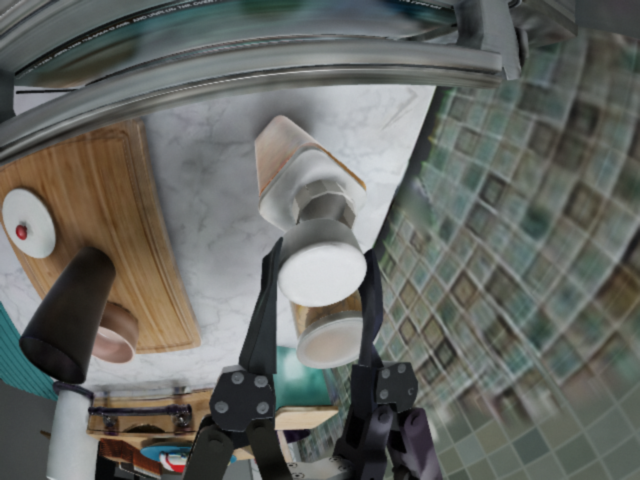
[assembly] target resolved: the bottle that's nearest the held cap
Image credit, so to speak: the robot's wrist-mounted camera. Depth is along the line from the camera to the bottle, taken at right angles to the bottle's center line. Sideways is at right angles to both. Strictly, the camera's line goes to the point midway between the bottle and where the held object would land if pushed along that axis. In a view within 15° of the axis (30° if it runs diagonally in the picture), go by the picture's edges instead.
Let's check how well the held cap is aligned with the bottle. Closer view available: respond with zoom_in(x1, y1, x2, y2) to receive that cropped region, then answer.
zoom_in(220, 130, 380, 290)
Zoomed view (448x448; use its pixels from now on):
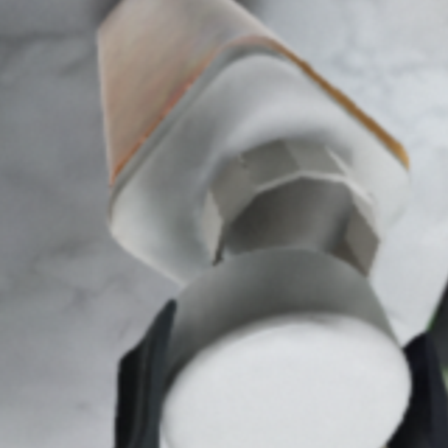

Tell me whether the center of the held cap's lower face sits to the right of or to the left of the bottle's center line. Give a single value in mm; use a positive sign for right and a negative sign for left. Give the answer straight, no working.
-12.9

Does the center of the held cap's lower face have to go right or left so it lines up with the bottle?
right

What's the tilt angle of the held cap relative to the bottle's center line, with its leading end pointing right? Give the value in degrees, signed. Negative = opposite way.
4.1

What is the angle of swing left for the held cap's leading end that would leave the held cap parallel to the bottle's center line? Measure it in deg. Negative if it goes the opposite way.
4.1
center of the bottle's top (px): [302, 252]
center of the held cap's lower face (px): [268, 340]
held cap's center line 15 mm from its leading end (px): [284, 398]
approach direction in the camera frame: [-0.24, -0.55, 0.80]
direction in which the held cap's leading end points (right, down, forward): [-0.19, -0.61, 0.77]
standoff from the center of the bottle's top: 23.1 mm
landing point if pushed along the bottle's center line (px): [243, 274]
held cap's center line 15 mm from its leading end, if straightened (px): [289, 393]
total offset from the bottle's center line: 12.9 mm
